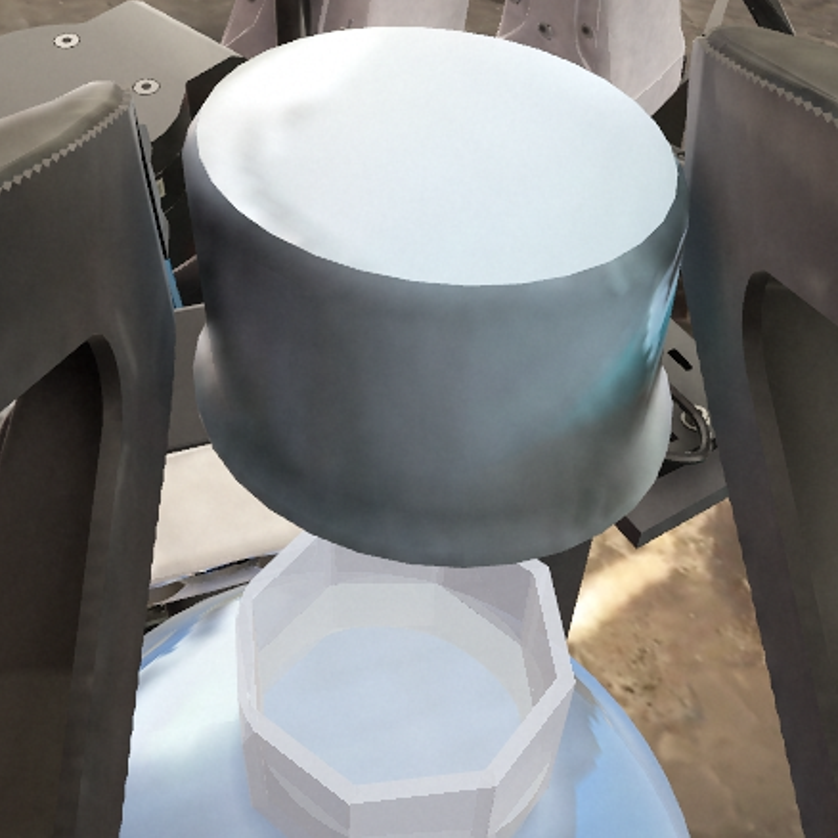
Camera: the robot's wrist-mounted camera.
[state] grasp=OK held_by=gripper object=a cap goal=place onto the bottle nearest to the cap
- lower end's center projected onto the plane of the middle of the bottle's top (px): (420, 560)
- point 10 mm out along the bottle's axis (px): (410, 567)
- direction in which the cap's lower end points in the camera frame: [-0.09, 0.73, 0.68]
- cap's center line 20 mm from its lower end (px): (458, 149)
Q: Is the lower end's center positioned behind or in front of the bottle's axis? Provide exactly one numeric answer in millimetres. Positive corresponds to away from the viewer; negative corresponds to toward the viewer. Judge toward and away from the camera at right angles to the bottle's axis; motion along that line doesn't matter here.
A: 7.6
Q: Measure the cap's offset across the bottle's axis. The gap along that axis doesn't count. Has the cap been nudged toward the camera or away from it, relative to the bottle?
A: Away from it
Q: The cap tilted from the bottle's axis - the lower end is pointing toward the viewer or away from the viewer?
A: toward
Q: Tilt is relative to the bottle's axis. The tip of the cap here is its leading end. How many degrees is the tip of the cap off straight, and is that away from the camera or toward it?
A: 4.1°, toward the camera
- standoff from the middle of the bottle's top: 21.9 mm
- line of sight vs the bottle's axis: 31.3 deg
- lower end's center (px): (434, 386)
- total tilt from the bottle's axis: 4.2 deg
